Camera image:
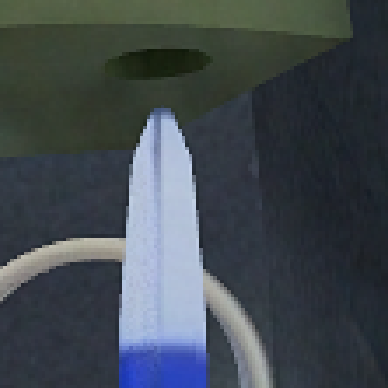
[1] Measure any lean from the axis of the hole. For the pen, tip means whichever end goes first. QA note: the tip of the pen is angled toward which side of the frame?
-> Right
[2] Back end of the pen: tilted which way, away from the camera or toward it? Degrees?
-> Toward the camera, 17°
